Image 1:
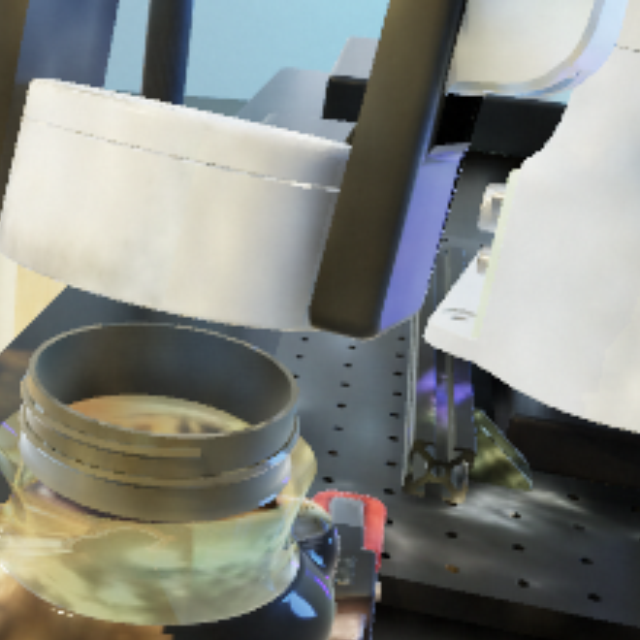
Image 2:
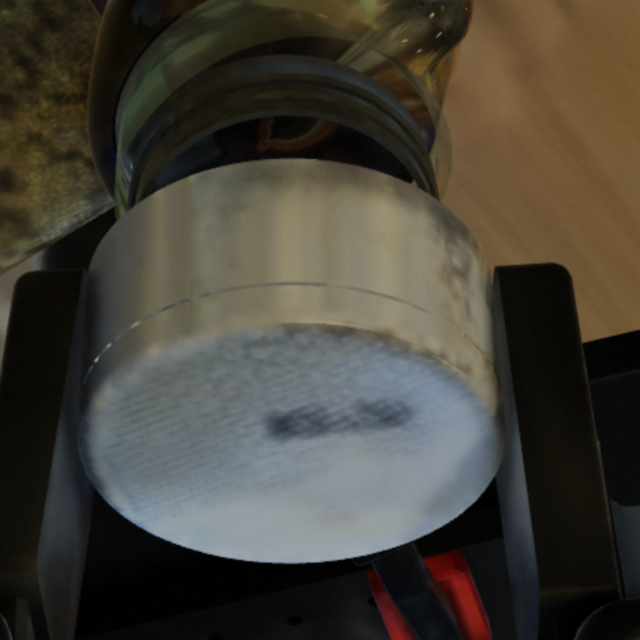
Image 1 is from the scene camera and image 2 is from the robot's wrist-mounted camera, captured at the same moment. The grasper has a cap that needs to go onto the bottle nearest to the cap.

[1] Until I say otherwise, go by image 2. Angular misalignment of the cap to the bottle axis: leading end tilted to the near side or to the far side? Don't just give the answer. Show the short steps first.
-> Leading end at x=287, y=298
10 mm back along its center line: x=289, y=378
If it were straight, that would be at x=291, y=362
The difference has a component of 17.2 px to the far side
At about 7.96 px/mm, that's 17.2 / 7.96 = 2.2 mm
Its rear end leans asin(2.2 / 10) = 13° that way, so its leading end points to the near side
=> Near side
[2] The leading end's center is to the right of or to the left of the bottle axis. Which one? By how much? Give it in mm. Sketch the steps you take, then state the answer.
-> Leading end at x=287, y=298, bottle at x=284, y=238
Gap along the axis ≈ 12.7 mm
Pushed straight on, it lands at x=283, y=226
Its miss has a component of 0.3 px left
Scale that way ≈ 9.2 px/mm
Offset = 0.3 / 9.2 = 0.0 mm
=> 0.0 mm
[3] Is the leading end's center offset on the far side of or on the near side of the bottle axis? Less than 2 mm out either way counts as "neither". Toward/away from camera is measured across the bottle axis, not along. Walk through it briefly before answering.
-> Image 2: leading end at x=287, y=298, bottle at x=284, y=238
Image 1: leading end at x=168, y=279, bottle at x=163, y=374
Let g be the gap along the axis, d the offset away from image 2's camera, and s the offset to the right in image 2
s ≈ 0.0 mm
In image 2 it looks 6.1 mm out along the axis: 0.58 g + 0.81 d = 6.1
In image 1 it looks 10.9 mm out along the axis: 0.91 g + 0.37 d + 0.17 s = 10.9
Solving: g = 12.6 mm, d = -1.5 mm
=> neither
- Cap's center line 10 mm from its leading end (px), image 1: x=187, y=194
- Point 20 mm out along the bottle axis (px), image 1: x=180, y=215
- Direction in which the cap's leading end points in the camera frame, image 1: [-0.21, 0.94, 0.28]
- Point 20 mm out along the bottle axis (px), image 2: x=291, y=357
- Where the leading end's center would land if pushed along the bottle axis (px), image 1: x=157, y=378
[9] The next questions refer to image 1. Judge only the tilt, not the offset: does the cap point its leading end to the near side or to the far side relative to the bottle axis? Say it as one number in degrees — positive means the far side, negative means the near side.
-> -11
